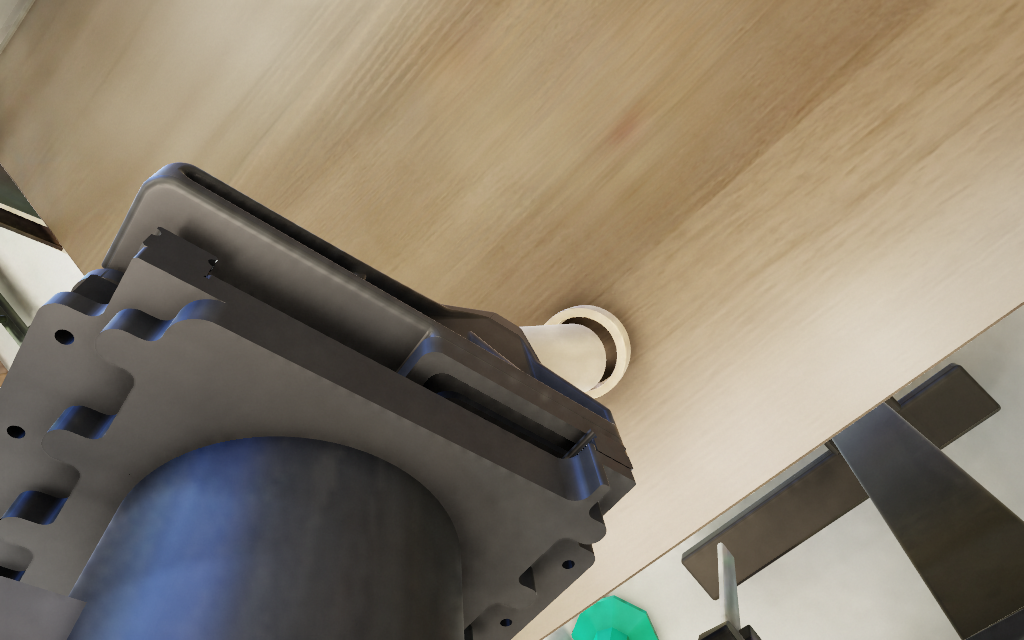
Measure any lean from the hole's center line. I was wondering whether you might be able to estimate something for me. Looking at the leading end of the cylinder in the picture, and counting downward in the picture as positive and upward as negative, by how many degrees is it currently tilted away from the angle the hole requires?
+4°

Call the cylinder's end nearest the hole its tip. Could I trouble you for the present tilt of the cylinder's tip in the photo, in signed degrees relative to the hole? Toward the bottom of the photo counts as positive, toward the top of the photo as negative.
+4°

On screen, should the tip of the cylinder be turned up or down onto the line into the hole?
up

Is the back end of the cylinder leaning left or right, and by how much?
Left, 11°

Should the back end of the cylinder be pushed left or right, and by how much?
Right, 11°
